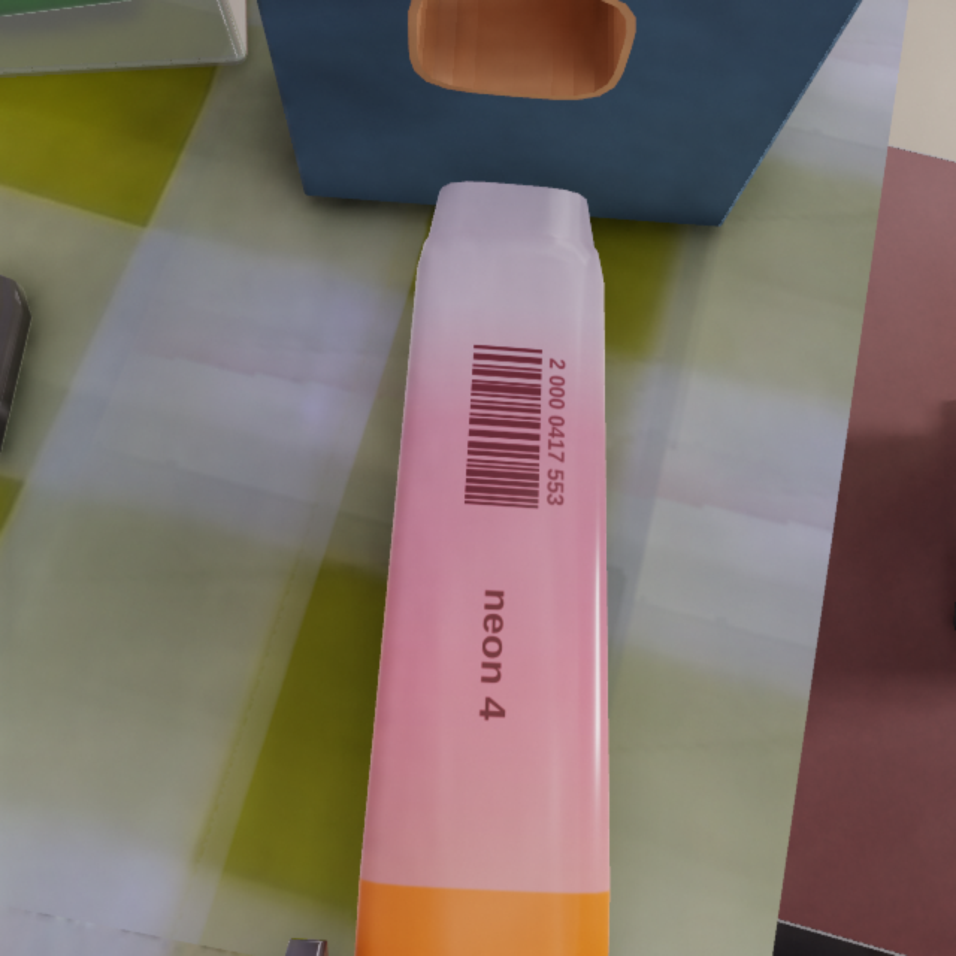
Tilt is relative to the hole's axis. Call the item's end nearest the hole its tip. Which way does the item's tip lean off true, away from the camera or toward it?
Away
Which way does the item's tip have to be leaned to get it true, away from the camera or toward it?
Toward
